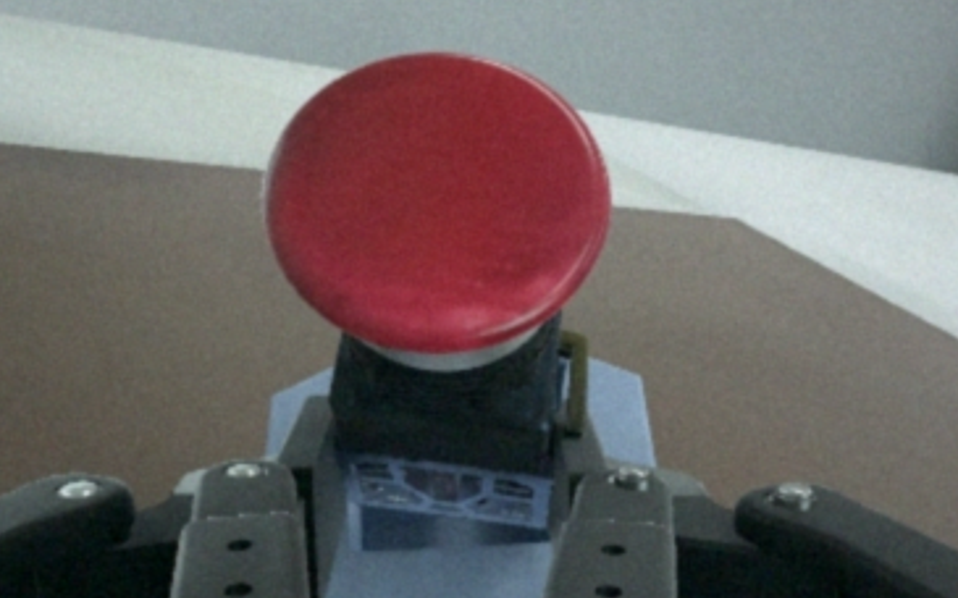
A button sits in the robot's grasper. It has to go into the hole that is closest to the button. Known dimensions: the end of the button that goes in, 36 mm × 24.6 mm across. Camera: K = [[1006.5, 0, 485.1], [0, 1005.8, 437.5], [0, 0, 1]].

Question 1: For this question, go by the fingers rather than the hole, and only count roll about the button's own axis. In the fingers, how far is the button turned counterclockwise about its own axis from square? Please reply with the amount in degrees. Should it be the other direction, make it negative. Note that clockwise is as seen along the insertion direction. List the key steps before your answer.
Across its leading end, its midline runs from x=361, y=448 to x=553, y=472
Square in the fingers, that would run from x=359, y=463 to x=554, y=457
So it's rolled about 10° clockwise
Answer: -10

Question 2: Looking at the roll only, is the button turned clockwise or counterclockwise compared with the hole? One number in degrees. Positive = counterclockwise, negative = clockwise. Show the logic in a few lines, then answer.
Across its leading end, its midline runs from x=361, y=448 to x=553, y=472
Matched to the hole, that would run from x=359, y=465 to x=554, y=455
So it's rolled about 11° clockwise
Answer: -11

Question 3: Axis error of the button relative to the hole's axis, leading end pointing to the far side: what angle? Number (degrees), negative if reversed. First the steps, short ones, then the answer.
If it were straight, the button would be seen about 34° from end-on
It's seen about 24° from end-on
Its tail end leans 34 - 24 = 10° to the near side, so its leading end points to the far side
Answer: +10

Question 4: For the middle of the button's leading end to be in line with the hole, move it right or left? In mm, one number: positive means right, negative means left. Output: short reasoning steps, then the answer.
Leading end at x=456, y=460, hole at x=458, y=474
Gap along the axis ≈ 4.4 mm
Pushed straight in, it lands at x=458, y=473
Its miss has a component of 0.6 px left
Scale that way ≈ 5.45 px/mm
Offset = 0.6 / 5.45 = 0.1 mm
Answer: +0.1
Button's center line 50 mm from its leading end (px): x=439, y=312
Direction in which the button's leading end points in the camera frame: [0.02, 0.42, 0.91]
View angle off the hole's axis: 33 degrees
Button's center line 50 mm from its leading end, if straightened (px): x=435, y=262
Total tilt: 10 degrees
